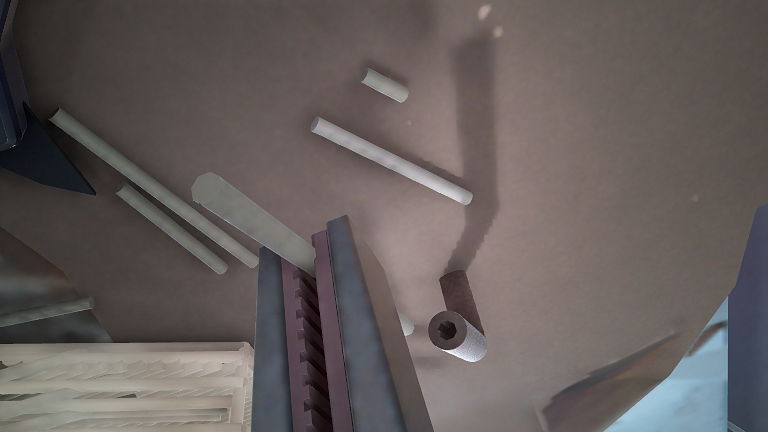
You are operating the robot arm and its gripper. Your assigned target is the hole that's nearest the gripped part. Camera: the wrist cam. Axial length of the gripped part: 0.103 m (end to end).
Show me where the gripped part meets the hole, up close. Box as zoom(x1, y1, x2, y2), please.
zoom(350, 280, 480, 410)
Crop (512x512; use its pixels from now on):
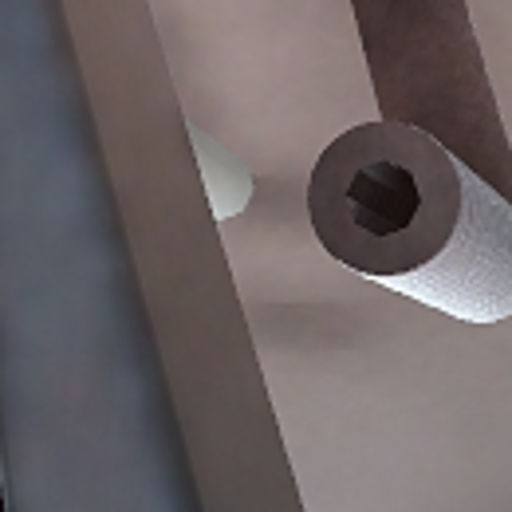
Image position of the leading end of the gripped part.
(222, 186)
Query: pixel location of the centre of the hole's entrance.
(383, 197)
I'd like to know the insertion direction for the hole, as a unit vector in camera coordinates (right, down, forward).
[0.26, 0.27, 0.93]
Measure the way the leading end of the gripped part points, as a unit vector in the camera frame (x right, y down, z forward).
[0.28, 0.33, 0.90]
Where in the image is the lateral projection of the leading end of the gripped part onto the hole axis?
(368, 188)
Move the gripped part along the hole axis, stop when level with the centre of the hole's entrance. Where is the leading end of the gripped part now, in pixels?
(241, 196)
